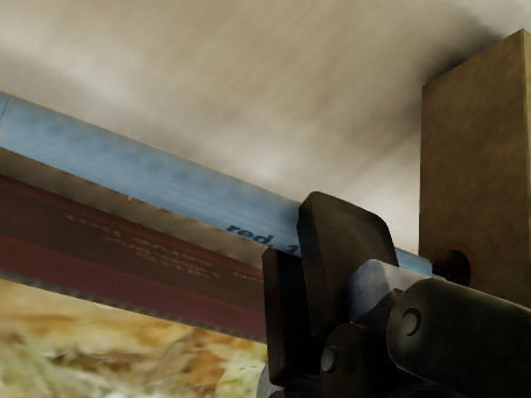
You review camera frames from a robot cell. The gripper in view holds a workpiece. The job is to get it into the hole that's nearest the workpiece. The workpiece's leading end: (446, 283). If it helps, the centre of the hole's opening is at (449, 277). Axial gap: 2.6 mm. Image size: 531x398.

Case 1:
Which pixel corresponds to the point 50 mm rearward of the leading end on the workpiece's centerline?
(287, 225)

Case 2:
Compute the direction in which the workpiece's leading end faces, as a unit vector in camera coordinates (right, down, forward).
[0.79, 0.30, 0.53]

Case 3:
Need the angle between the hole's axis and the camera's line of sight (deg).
45°

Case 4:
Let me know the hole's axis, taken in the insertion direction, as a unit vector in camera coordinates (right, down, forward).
[0.77, 0.24, 0.59]

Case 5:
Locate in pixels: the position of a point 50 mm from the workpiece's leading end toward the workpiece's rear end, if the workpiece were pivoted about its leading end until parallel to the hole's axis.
(290, 239)

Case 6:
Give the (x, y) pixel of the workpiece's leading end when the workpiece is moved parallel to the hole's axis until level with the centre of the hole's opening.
(452, 285)

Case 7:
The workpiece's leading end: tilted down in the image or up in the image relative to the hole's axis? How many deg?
down, 3°

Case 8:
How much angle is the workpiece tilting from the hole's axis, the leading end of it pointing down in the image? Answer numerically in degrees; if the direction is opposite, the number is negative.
3

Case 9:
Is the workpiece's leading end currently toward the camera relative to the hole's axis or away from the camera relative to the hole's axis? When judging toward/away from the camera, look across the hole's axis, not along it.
toward

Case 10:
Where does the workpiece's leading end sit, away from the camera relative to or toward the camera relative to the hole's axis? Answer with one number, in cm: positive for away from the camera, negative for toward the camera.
-0.21

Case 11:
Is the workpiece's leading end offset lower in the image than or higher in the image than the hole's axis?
lower

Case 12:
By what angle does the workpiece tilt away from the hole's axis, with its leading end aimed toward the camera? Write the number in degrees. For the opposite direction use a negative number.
4

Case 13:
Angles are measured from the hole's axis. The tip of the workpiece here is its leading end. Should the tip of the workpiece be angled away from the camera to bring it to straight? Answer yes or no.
yes
